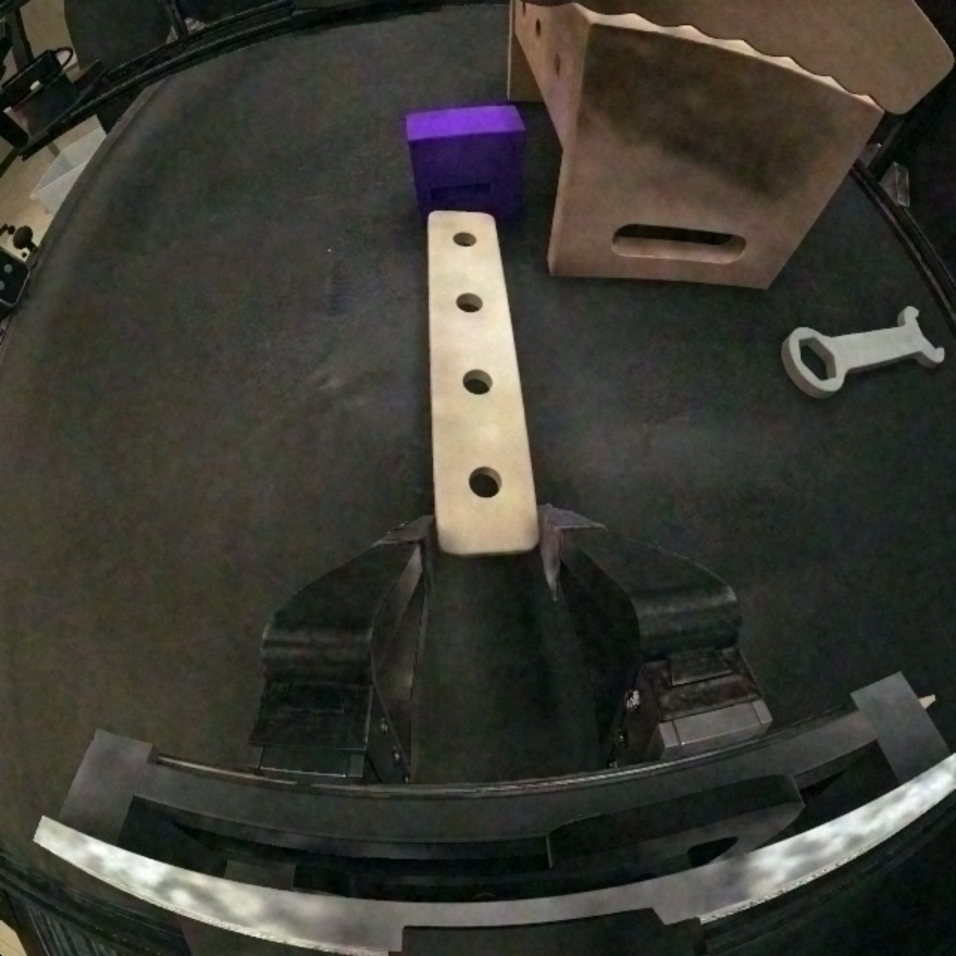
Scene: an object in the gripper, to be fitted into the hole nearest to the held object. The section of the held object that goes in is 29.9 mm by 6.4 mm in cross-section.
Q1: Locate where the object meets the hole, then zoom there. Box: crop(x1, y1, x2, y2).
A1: crop(310, 160, 630, 480)
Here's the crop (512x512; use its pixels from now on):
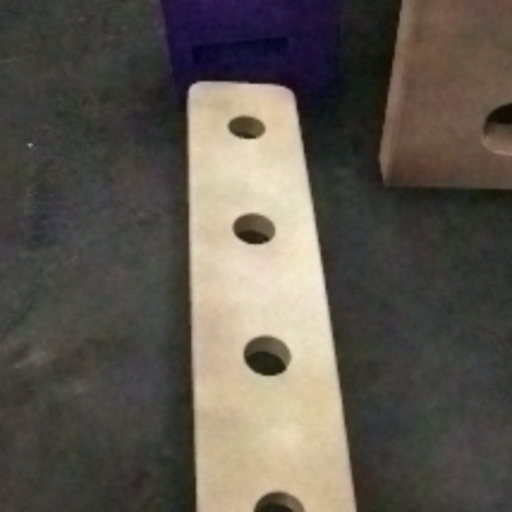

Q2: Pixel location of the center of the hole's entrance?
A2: (242, 50)

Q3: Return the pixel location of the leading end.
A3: (239, 89)

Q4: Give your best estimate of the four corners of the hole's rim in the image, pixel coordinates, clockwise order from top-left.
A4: (190, 46), (292, 36), (292, 54), (193, 65)

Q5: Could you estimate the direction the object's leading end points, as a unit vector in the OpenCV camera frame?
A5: [-0.07, -0.93, 0.35]

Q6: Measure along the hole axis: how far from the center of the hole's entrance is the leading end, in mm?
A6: 23.2 mm

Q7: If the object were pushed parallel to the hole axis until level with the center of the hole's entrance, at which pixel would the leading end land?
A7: (230, 44)

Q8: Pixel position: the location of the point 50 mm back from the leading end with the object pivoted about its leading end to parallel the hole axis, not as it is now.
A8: (263, 215)

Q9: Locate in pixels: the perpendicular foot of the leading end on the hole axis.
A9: (251, 95)

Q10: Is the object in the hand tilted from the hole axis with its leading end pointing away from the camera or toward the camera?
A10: away

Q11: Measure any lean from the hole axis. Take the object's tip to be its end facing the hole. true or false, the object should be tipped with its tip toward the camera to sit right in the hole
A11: true

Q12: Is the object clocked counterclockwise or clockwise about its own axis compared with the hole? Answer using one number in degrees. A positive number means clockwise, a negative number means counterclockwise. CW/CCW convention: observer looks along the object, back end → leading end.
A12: 8

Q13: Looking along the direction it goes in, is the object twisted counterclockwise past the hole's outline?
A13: No.

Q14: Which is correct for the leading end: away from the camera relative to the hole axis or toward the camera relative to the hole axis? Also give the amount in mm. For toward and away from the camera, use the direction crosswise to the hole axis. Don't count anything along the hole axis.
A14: toward, 3.3 mm

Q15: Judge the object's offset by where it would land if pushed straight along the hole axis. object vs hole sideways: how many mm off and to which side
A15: 3.1 mm, left

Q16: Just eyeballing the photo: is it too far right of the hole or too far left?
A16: It's too far left.
